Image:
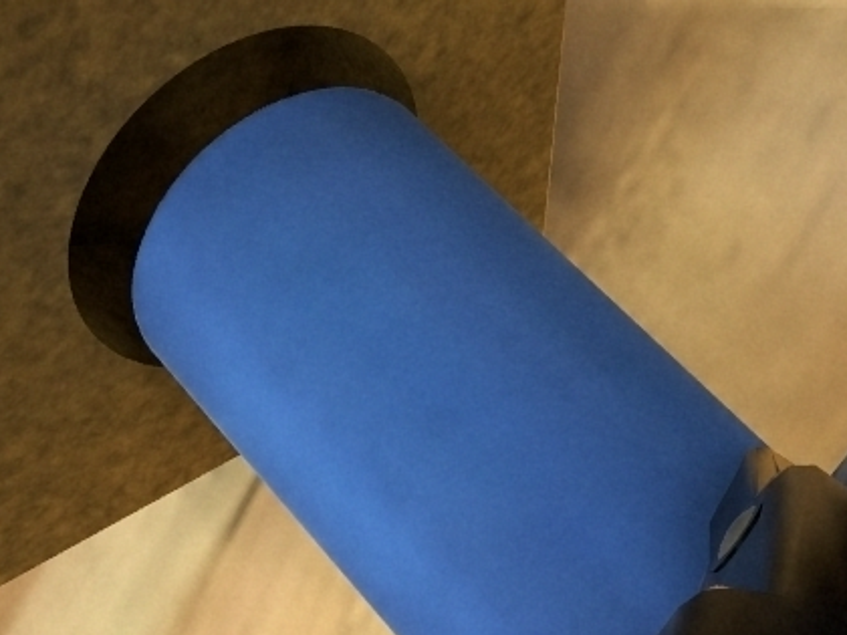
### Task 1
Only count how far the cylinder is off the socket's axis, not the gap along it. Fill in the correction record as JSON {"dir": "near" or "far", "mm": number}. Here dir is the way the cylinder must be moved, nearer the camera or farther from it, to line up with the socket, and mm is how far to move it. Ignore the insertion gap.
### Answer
{"dir": "near", "mm": 4}
